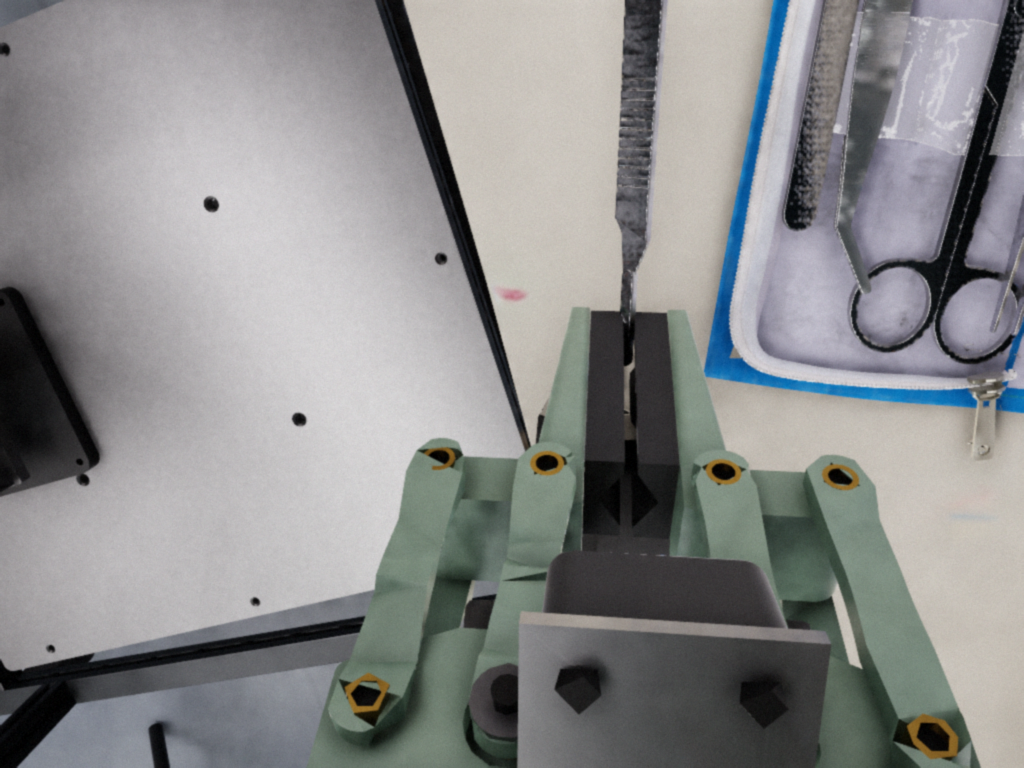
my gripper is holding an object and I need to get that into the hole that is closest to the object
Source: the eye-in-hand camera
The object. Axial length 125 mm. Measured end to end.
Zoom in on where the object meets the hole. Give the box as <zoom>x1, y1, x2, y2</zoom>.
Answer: <zoom>510, 200, 730, 420</zoom>
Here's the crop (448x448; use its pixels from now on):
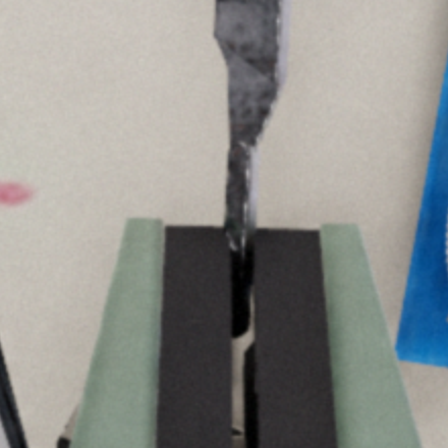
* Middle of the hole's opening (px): (220, 430)
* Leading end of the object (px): (233, 337)
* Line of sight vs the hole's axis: 71°
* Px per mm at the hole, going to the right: 8.6
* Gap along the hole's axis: 11 mm
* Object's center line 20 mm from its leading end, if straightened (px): (255, 167)
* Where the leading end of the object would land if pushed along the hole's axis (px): (222, 423)

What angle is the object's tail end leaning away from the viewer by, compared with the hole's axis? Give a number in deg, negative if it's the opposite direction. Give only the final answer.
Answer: -2

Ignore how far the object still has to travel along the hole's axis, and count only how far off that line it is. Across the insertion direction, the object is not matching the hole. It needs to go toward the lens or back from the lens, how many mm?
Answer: Toward the lens, 2 mm.

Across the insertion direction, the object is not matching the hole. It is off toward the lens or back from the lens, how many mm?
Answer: Back from the lens, 2 mm.
